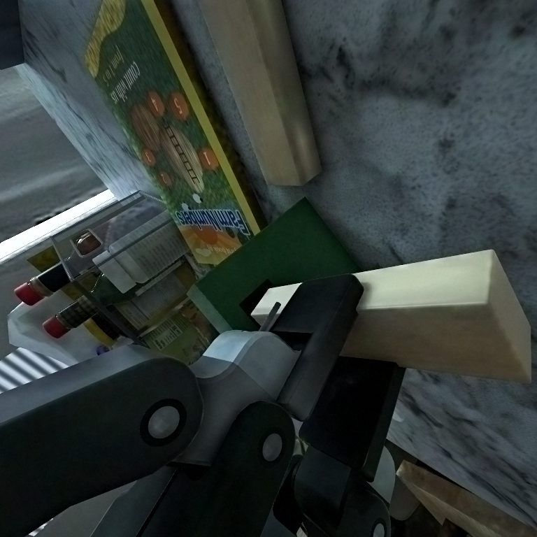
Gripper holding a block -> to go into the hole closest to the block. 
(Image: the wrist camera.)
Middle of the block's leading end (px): (277, 320)
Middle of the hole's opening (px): (273, 314)
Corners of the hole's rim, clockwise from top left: (238, 304), (267, 278), (305, 324), (278, 352)
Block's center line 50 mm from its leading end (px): (391, 318)
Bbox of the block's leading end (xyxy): [249, 288, 302, 352]
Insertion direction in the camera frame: [-0.36, 0.19, 0.92]
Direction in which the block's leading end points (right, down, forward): [-0.59, 0.16, 0.79]
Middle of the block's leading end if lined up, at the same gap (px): (280, 314)
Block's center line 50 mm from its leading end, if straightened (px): (355, 318)
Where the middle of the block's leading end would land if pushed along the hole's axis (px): (270, 320)
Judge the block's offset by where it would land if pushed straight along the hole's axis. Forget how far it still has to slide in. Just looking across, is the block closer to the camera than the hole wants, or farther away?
closer
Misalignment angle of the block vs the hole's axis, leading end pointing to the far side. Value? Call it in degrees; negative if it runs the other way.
-15.4
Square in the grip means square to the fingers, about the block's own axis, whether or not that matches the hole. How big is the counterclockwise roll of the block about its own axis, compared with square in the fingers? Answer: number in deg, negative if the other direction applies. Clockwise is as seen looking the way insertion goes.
0.9
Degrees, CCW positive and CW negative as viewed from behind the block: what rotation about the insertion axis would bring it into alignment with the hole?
-8.3°
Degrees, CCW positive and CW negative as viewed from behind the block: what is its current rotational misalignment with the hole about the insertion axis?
8.3°
